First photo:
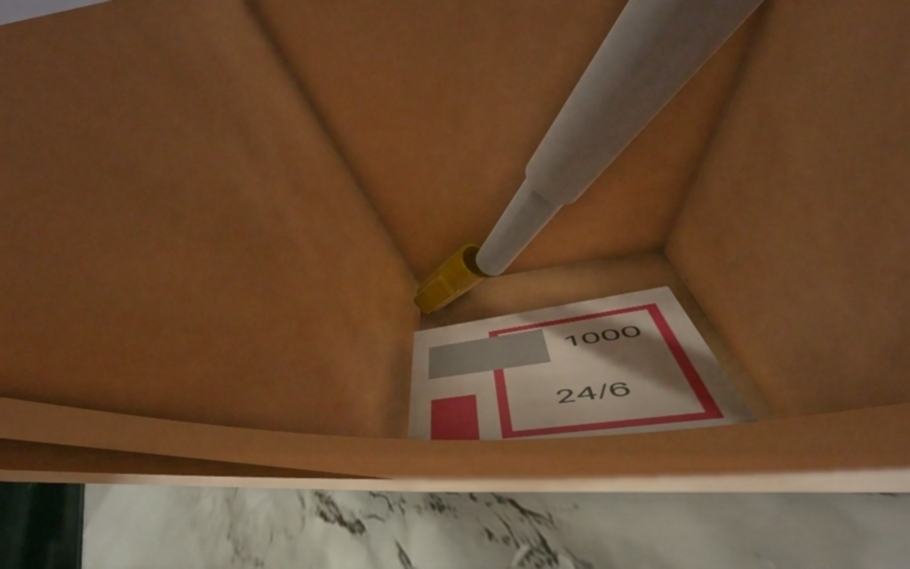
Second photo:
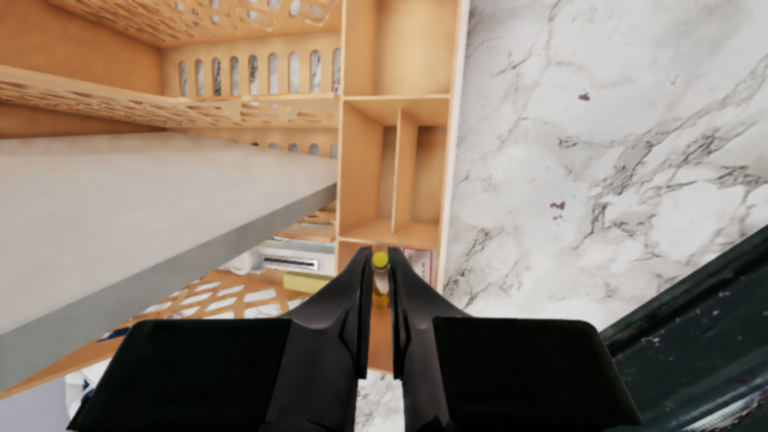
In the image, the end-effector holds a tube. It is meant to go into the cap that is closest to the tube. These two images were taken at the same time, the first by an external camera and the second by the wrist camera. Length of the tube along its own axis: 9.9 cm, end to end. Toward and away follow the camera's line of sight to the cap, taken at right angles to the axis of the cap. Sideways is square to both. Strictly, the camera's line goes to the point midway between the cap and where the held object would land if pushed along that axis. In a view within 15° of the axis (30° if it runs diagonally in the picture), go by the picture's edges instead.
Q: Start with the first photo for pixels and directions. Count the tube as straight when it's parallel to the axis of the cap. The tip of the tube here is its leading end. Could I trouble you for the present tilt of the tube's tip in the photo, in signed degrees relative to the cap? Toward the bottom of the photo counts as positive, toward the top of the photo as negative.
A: +10°
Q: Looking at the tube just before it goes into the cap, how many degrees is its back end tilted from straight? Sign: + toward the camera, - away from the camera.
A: +9°
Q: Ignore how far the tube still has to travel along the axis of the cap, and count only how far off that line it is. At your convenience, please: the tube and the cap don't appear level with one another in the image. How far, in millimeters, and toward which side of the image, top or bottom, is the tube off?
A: Toward the bottom, 2.4 mm
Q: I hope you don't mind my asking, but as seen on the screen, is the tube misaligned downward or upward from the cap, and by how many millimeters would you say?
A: Downward, 2.4 mm
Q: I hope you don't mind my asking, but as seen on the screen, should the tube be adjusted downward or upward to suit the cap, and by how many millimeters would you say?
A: Upward, 2.4 mm
